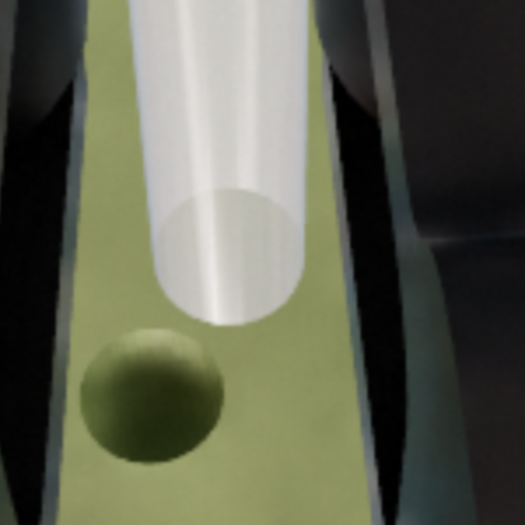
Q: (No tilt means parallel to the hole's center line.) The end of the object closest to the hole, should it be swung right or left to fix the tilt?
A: It should be swung right.
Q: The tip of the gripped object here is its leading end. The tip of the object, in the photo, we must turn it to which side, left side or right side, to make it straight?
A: right
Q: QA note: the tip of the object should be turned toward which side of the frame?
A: Right
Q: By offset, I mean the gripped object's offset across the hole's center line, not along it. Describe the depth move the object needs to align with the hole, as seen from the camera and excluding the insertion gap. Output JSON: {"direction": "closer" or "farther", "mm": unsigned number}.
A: {"direction": "farther", "mm": 2.1}
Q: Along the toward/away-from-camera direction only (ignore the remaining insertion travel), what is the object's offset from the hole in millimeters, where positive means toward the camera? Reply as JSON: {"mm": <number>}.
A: {"mm": 2.1}
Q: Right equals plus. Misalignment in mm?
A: 8.1 mm
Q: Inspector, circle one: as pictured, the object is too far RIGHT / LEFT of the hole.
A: Right
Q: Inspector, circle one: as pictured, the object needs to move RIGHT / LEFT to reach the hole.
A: Left
